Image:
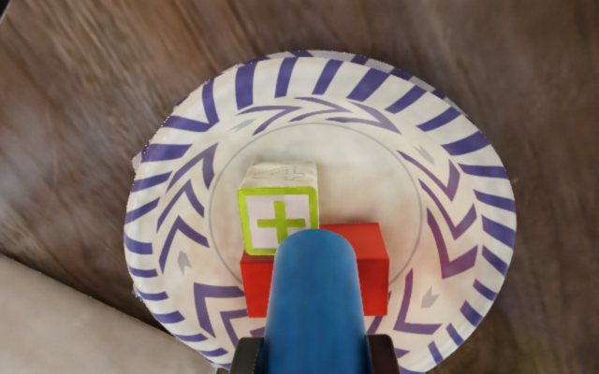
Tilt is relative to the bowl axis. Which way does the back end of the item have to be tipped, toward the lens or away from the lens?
Toward the lens

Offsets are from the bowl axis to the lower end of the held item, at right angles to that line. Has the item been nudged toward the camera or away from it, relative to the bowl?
Toward it

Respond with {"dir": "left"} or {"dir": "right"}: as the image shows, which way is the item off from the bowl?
{"dir": "left"}

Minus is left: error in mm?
-1 mm
